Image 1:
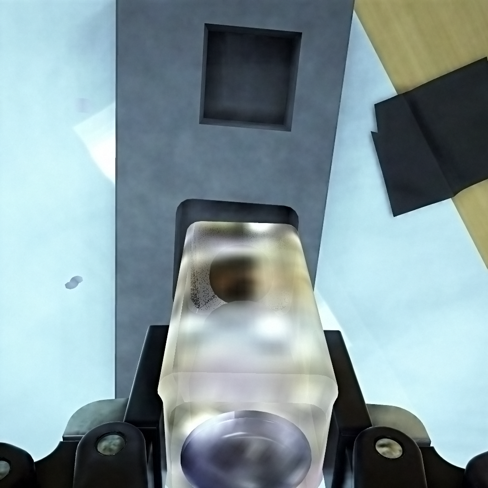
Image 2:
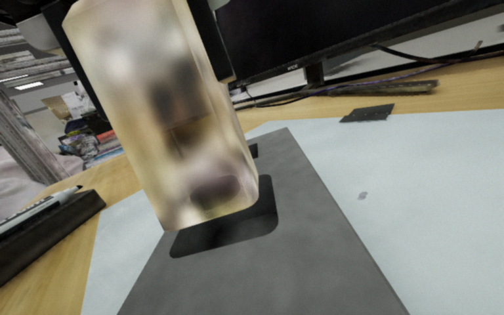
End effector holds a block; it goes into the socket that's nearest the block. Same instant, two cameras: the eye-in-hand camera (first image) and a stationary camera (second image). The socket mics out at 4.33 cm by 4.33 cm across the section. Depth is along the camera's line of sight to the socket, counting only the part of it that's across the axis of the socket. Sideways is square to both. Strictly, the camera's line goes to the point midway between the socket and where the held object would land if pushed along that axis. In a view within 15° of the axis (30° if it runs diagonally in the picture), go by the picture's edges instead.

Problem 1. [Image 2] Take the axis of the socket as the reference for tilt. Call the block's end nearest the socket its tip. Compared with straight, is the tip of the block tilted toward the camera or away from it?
The tip is tilted 9° toward the camera.
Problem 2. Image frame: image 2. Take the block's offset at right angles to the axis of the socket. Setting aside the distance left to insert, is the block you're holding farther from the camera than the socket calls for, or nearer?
Farther
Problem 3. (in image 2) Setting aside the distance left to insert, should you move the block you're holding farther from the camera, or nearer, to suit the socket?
Nearer
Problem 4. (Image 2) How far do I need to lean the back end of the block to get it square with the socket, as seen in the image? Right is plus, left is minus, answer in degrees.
-3°
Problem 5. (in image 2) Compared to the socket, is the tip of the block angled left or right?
Left.
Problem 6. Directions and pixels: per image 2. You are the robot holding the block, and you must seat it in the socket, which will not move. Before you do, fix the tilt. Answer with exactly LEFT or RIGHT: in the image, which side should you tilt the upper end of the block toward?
LEFT
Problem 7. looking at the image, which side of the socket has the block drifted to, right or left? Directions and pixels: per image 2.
left
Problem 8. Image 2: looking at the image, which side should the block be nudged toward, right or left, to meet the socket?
right
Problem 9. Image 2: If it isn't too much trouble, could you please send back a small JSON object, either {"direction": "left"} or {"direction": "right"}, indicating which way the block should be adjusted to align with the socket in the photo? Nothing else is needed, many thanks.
{"direction": "right"}
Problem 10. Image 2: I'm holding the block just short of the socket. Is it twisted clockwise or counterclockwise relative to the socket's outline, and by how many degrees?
Counterclockwise, 3 degrees.
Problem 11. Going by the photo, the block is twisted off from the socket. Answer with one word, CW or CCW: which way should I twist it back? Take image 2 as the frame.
CW
